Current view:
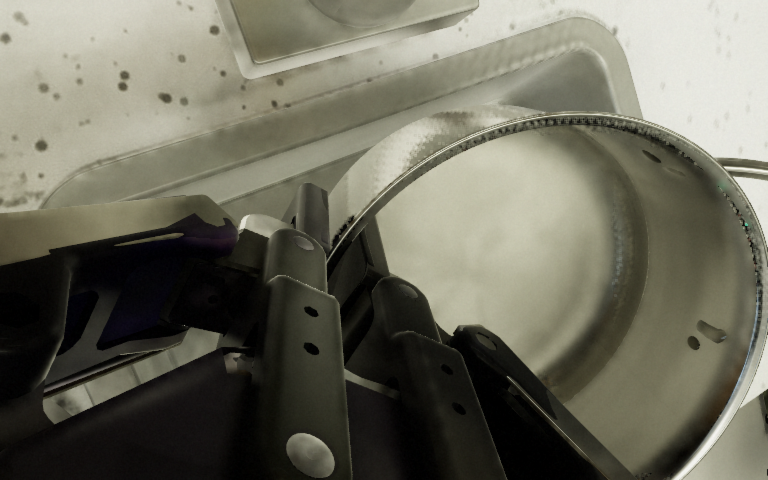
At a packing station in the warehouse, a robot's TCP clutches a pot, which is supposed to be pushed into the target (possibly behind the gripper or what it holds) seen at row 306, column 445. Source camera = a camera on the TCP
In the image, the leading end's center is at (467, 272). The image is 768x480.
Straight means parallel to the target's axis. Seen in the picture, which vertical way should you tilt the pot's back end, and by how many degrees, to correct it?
Up, 21°
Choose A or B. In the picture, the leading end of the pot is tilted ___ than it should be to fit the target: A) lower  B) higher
B
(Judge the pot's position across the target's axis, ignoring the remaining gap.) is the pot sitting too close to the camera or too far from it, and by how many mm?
too close to the camera, 10.1 mm
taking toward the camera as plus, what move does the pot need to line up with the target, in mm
-10.1 mm
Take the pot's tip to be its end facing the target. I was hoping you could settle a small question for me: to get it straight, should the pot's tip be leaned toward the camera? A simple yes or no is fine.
Yes
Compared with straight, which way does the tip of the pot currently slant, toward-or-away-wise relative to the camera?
Away from the camera
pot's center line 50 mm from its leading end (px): (525, 344)
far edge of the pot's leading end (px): (591, 304)
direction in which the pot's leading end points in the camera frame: [-0.19, -0.34, 0.92]
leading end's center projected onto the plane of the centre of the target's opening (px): (430, 267)
